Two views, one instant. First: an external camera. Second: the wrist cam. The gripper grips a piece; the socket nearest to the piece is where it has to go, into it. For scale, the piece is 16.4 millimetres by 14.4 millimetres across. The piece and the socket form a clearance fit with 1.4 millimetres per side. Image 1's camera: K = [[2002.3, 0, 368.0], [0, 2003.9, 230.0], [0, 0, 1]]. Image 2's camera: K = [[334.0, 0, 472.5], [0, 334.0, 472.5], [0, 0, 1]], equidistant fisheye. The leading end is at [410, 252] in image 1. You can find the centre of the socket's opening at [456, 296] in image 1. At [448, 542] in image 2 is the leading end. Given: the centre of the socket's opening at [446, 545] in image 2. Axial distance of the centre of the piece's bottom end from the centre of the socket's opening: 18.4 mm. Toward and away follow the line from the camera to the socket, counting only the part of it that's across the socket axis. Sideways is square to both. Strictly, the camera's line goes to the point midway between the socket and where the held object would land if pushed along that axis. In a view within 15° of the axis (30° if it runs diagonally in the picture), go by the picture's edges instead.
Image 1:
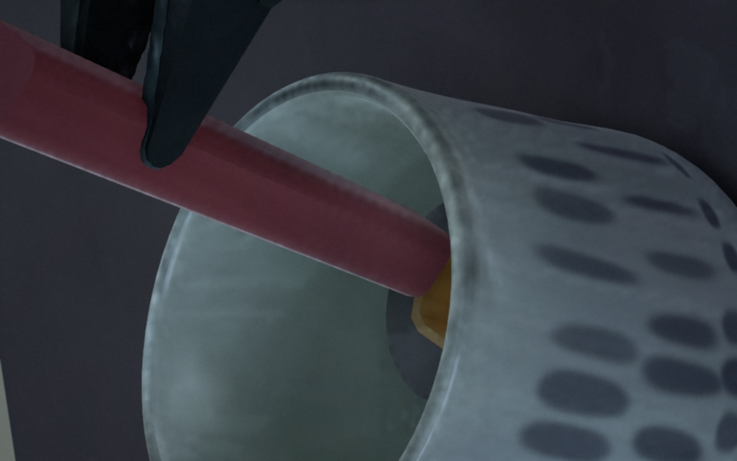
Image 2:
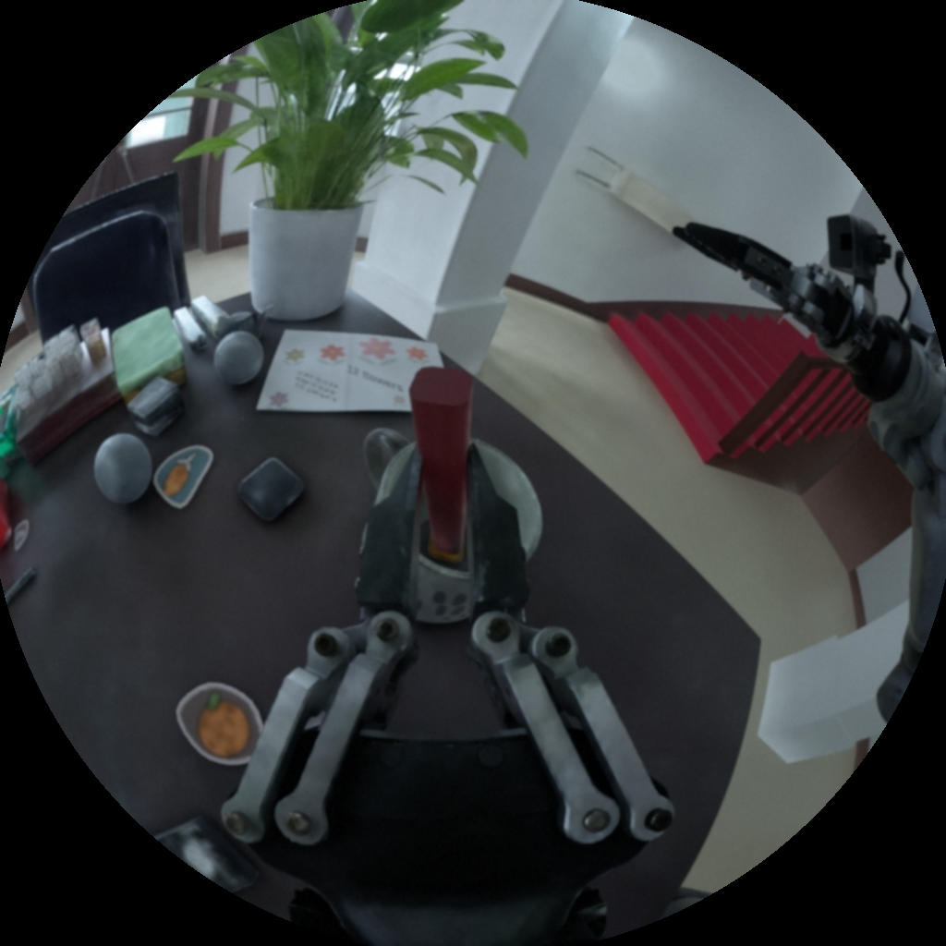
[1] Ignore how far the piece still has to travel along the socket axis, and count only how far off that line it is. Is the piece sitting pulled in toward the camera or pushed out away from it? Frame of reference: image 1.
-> Pulled in toward the camera, 4 mm.
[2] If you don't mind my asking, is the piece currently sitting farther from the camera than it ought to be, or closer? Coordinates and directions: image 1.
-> closer
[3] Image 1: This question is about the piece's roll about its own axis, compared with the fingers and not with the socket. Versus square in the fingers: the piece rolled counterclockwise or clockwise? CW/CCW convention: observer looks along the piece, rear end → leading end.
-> Clockwise
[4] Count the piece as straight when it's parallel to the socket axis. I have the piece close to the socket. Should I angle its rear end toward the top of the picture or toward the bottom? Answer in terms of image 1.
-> Bottom
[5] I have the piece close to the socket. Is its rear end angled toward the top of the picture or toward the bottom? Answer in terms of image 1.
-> Top
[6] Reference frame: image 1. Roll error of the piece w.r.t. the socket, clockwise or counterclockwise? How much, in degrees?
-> Clockwise, 4.6°
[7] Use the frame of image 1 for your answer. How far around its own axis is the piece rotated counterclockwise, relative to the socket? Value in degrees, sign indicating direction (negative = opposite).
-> -4.6
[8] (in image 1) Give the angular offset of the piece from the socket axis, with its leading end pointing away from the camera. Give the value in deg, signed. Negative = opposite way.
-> 16.7
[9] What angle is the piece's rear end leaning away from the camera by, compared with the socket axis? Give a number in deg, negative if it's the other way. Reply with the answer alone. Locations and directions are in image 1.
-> -16.7
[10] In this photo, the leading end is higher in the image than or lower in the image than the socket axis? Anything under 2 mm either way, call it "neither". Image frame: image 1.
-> Higher
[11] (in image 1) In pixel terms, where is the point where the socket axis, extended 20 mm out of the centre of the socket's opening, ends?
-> [382, 277]
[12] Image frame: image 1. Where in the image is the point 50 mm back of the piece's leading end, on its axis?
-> [265, 190]
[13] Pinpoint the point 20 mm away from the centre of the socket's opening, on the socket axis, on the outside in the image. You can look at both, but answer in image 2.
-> [455, 531]
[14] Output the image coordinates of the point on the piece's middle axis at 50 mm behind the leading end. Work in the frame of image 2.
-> [446, 503]
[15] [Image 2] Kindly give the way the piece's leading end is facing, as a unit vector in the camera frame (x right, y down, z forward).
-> [-0.05, 0.53, 0.85]
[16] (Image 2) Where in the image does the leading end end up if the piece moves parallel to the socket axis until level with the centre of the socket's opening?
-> [441, 554]
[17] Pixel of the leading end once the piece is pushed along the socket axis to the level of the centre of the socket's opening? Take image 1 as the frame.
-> [478, 271]
